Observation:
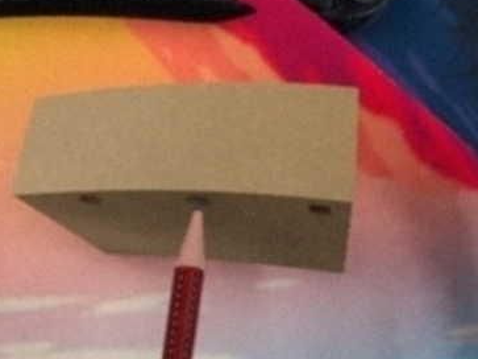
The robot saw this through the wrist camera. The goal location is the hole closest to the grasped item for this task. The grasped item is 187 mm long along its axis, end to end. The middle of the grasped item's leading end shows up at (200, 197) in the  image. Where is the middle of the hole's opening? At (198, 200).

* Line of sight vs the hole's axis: 69°
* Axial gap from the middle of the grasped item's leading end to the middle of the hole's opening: 2 mm
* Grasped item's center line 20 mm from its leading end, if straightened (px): (188, 273)
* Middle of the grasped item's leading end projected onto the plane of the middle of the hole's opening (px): (201, 190)
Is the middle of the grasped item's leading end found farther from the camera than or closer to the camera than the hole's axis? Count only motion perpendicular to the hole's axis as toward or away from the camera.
Closer
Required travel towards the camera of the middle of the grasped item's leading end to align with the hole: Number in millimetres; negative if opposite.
-7
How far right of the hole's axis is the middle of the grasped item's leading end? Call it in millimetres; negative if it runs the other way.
0
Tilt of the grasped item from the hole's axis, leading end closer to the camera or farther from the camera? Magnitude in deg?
1° closer
